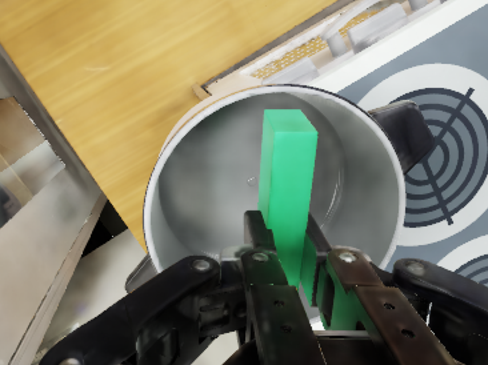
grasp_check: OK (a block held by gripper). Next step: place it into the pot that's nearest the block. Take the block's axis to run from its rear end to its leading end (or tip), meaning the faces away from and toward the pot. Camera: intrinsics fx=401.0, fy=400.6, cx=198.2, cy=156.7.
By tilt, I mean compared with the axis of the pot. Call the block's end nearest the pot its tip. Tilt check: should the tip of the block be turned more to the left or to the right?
left
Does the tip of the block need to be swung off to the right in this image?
No.
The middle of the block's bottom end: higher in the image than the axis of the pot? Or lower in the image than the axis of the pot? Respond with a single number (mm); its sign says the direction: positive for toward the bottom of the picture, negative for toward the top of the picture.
-9.2
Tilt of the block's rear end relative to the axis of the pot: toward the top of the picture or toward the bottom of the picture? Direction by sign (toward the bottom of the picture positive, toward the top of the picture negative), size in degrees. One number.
8
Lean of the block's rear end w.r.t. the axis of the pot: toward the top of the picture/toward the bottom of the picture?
Down
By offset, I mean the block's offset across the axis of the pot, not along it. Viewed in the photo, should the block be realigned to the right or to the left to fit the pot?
Right
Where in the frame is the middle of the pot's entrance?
x=278, y=219
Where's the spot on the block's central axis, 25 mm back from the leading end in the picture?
x=284, y=240
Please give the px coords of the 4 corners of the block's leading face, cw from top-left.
x=263, y=108, x=300, y=109, x=282, y=289, x=251, y=289
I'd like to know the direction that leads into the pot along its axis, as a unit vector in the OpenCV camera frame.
[-0.08, -0.24, 0.97]
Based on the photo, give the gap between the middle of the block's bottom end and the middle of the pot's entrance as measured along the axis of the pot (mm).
8.6 mm
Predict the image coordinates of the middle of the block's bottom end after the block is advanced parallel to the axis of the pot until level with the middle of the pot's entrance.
x=269, y=201
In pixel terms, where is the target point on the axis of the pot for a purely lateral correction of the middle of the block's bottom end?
x=283, y=227
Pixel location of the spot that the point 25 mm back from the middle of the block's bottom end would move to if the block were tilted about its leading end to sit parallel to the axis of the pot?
x=290, y=232
